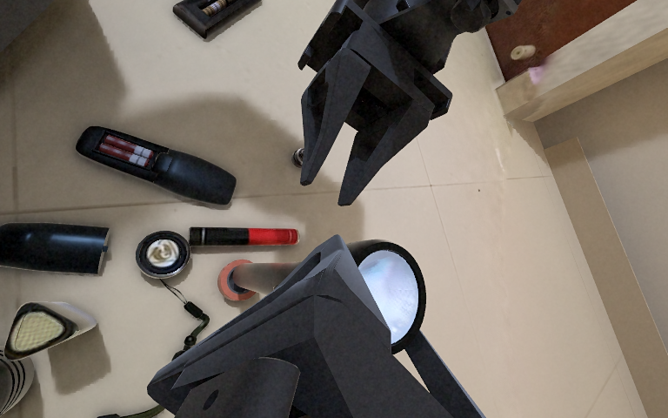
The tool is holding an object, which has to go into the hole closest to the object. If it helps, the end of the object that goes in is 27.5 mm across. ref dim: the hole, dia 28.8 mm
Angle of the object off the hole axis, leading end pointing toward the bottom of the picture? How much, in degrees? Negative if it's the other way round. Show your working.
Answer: Leading end at (245, 275)
50 mm back along its center line: (256, 276)
If it were straight, that would be at (258, 271)
The difference has a component of 5.7 px toward the bottom of the picture
At about 1.02 px/mm, that's 5.7 / 1.02 = 5.6 mm
Its tail end leans asin(5.6 / 50) = 6° that way, so its leading end points toward the top of the picture
Answer: -6
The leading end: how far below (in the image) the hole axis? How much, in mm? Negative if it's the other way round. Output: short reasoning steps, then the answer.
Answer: Leading end at (245, 275), hole at (241, 279)
Gap along the axis ≈ 4.9 mm
Pushed straight in, it lands at (243, 275)
Its miss has a component of 4.1 px toward the top of the picture
Scale that way ≈ 0.88 px/mm
Offset = 4.1 / 0.88 = 4.7 mm
Answer: -4.7
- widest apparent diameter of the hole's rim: 26 px
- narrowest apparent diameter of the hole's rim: 24 px
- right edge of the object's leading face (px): (256, 275)
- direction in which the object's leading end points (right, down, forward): [-0.51, 0.17, 0.85]
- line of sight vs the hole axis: 14°
